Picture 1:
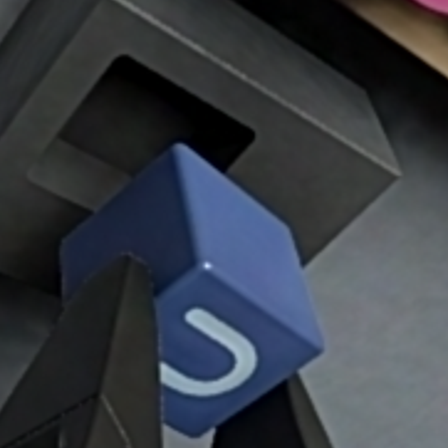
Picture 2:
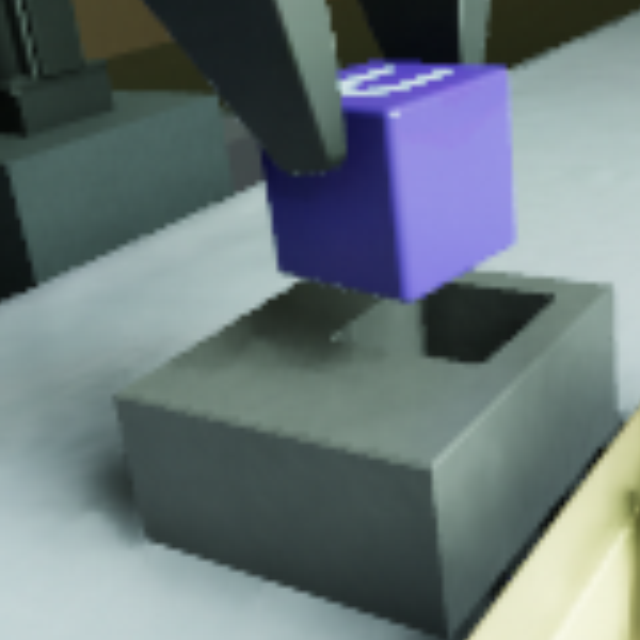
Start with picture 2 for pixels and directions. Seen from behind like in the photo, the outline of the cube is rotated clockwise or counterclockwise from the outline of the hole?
clockwise

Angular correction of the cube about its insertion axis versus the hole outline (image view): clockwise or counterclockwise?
counterclockwise

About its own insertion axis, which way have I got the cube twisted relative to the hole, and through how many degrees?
Clockwise, through 9 degrees.

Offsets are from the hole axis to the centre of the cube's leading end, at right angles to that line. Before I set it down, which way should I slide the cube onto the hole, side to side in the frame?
Right

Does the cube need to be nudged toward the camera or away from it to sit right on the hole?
Away from it

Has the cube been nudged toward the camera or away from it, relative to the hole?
Toward it

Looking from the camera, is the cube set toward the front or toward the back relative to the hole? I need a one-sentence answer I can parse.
It is set toward the front.
